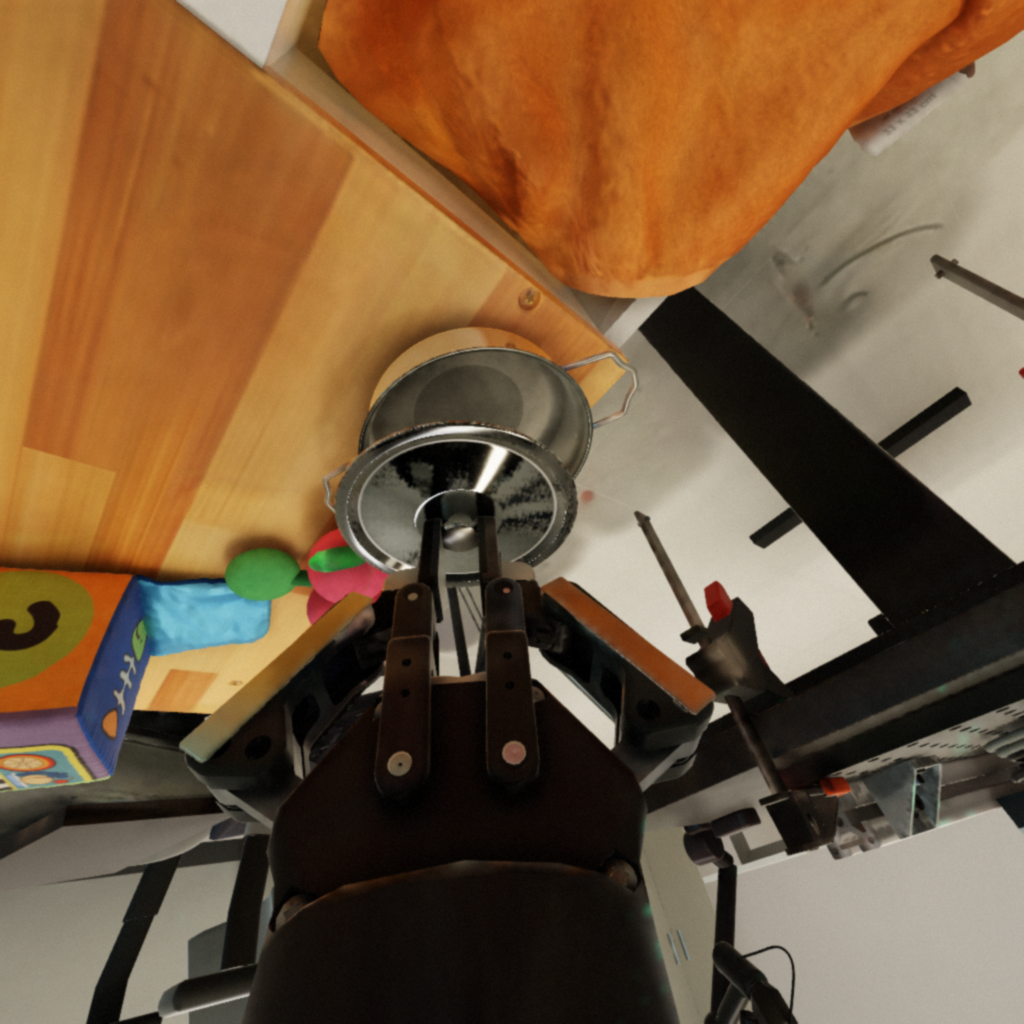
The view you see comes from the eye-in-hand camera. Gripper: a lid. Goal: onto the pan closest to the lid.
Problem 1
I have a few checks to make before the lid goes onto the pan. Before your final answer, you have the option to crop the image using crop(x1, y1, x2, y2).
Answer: crop(180, 190, 690, 700)
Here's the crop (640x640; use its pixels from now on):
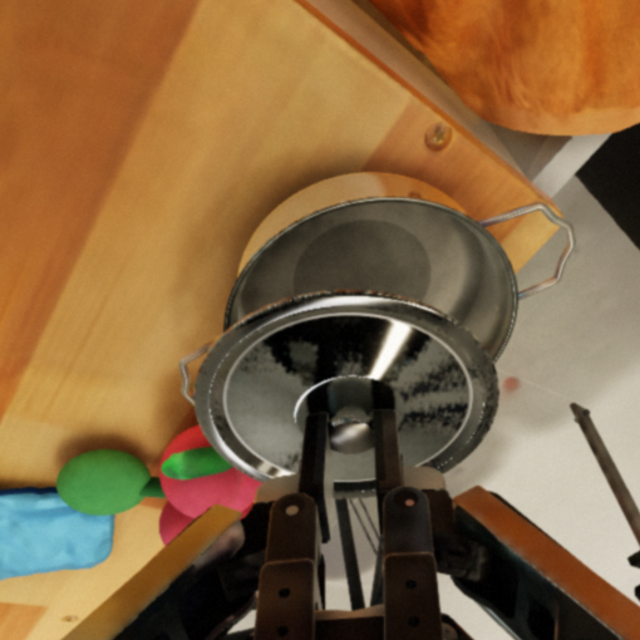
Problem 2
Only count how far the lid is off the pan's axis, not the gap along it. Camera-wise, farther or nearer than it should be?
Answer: Farther
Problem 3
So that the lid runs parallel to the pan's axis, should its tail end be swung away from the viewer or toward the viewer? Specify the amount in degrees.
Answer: 1 degree away
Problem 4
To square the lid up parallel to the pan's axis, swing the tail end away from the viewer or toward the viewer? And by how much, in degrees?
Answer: 1 degree away
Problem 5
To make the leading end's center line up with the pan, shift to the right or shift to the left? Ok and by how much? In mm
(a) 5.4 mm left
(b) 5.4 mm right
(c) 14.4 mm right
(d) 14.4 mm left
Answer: c
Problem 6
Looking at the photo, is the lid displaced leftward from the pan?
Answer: Yes
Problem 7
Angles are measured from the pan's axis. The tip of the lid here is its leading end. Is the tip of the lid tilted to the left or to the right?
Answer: The tip is tilted to the right.
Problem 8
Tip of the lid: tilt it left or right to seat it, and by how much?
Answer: Left by 7°
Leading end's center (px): (350, 407)
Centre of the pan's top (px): (377, 334)
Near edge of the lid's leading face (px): (318, 288)
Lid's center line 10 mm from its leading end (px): (351, 430)
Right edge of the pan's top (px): (519, 302)
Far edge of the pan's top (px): (396, 426)
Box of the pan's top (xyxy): [224, 196, 519, 431]
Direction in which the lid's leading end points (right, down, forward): [-0.09, -0.73, 0.68]
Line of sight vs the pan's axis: 42 degrees
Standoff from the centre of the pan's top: 17.9 mm
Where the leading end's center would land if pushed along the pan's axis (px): (343, 371)
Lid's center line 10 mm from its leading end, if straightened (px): (355, 430)
